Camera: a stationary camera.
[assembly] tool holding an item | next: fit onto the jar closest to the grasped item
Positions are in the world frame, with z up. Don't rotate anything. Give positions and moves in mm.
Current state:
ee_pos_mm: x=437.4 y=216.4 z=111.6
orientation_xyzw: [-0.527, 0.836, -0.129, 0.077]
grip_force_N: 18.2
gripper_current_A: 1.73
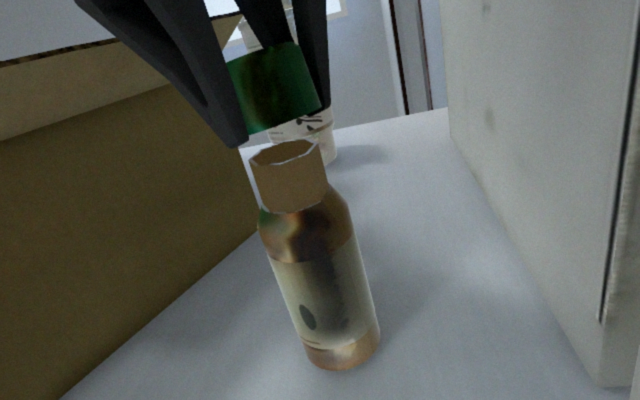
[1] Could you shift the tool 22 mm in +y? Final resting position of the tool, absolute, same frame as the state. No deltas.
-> x=437.4 y=238.4 z=111.6
